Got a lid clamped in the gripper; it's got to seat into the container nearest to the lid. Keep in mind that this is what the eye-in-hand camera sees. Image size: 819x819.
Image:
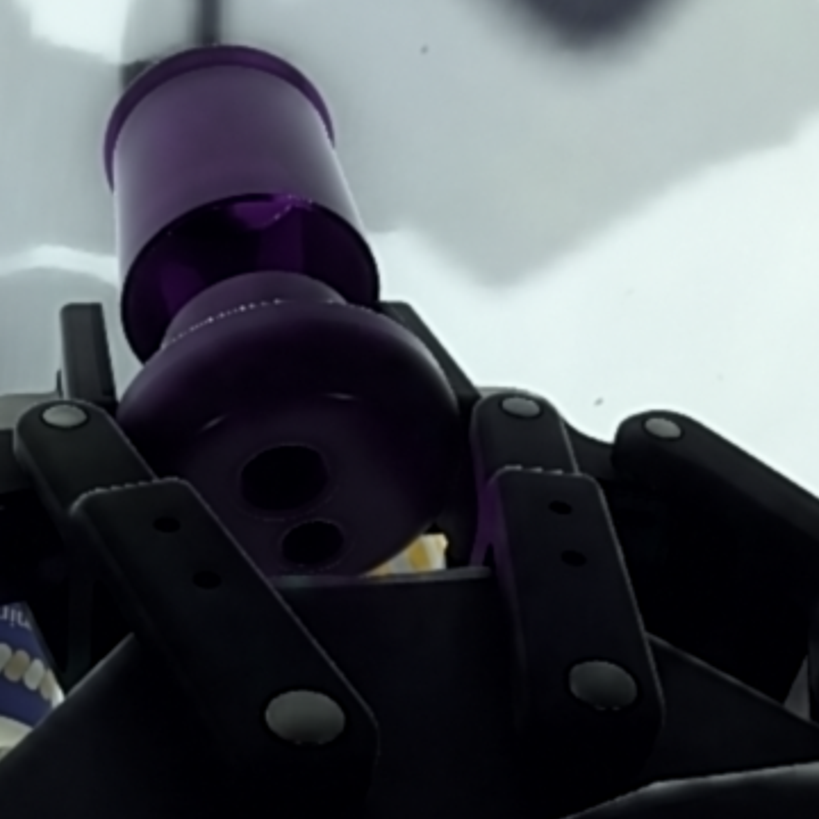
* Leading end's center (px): (260, 355)
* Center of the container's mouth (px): (252, 306)
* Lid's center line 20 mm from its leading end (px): (283, 451)
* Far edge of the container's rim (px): (269, 396)
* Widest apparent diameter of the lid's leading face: 202 px
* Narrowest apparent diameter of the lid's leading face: 156 px
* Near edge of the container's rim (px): (231, 204)
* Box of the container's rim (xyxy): [131, 203, 371, 397]
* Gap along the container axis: 20.3 mm
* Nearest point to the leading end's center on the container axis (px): (268, 389)

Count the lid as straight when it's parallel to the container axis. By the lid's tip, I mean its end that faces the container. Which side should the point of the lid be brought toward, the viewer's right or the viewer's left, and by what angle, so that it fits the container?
The viewer's right, 2°

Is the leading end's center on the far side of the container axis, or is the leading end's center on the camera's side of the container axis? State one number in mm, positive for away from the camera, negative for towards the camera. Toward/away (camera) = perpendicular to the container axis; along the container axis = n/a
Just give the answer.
-6.8

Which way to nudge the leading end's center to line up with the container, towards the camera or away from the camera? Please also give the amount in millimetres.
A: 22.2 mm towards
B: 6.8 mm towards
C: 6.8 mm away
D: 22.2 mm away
C
